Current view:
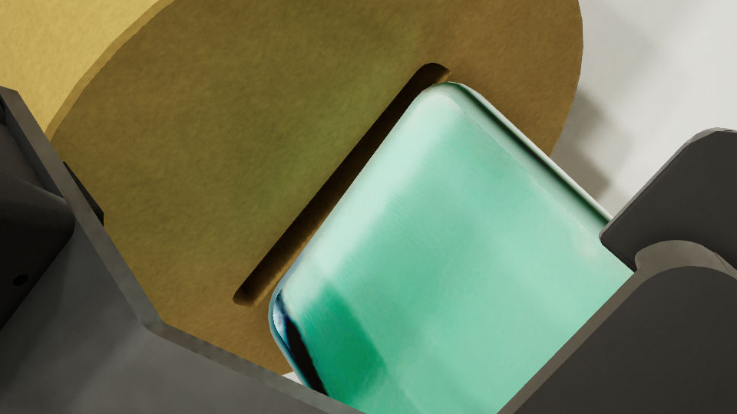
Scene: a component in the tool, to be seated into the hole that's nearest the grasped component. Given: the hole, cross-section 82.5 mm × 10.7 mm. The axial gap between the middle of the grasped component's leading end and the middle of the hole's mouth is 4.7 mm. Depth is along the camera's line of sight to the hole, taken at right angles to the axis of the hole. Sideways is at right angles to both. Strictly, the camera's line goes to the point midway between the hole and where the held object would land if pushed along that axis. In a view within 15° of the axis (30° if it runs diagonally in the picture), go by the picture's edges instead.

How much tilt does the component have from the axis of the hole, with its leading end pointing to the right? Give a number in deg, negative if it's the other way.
-2
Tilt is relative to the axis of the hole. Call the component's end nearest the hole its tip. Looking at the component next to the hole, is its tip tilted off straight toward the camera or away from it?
Its tip is tilted off away from the camera.
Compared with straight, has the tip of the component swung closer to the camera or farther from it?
farther
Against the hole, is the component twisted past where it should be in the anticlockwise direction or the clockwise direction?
anticlockwise
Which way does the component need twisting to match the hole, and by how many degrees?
Clockwise, 2°
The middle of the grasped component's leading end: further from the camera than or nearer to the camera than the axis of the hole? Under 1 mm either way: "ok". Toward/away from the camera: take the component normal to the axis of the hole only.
nearer
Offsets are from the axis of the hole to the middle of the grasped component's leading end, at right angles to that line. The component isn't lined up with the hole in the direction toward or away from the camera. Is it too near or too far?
Too near
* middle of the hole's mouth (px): [335, 191]
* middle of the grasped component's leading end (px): [349, 195]
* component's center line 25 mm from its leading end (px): [403, 262]
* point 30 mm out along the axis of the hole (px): [397, 276]
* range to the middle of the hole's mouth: 22.1 cm
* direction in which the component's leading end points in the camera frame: [-0.52, -0.61, 0.59]
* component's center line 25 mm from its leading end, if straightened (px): [401, 267]
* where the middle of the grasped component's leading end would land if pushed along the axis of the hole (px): [339, 183]
